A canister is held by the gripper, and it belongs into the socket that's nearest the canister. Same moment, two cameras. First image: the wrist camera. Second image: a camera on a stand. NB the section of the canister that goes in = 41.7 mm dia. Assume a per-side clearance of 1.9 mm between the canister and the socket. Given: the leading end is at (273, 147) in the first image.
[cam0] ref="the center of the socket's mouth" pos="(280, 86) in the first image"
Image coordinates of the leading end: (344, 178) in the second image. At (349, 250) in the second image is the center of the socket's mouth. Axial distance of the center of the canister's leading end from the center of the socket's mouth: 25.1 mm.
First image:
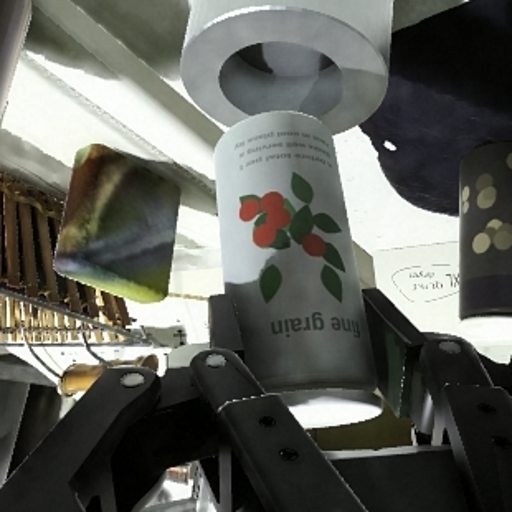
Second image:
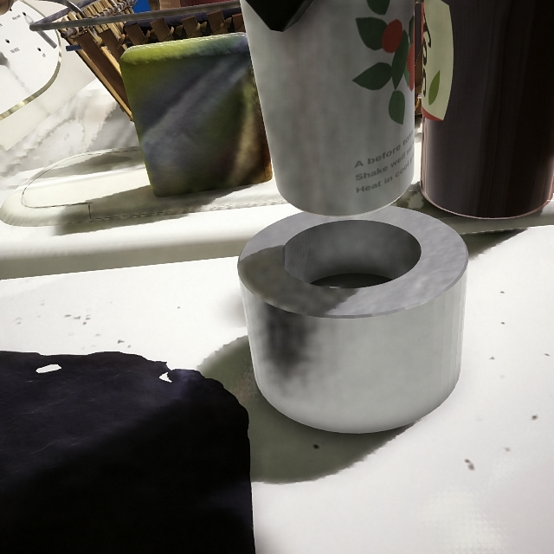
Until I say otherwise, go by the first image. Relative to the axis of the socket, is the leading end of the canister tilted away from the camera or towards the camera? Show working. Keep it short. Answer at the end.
If it were straight, the canister would be seen about 59° from end-on
It's seen about 54° from end-on
Its rear end leans 59 - 54 = 5° towards the camera, so its leading end points away from the camera
So: away

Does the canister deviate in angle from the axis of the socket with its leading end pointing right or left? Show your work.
Leading end at (273, 147)
50 mm back along its center line: (287, 280)
If it were straight, that would be at (254, 283)
The difference has a component of 32.1 px right
At about 3.2 px/mm, that's 32.1 / 3.2 = 10.0 mm
Its rear end leans asin(10.0 / 50) = 12° that way, so its leading end points left
So: left

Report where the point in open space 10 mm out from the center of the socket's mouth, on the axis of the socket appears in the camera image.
(277, 109)

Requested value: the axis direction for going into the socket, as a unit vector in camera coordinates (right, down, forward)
[0.15, -0.94, 0.32]

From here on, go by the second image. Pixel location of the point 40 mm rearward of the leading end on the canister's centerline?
(333, 50)

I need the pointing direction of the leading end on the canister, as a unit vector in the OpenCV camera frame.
[0.15, 0.71, 0.68]

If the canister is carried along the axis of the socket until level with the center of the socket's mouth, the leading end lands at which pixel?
(348, 250)

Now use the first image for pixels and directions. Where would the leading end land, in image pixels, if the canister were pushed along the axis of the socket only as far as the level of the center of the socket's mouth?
(281, 87)

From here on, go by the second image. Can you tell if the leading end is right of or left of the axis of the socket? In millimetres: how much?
left, 0.5 mm
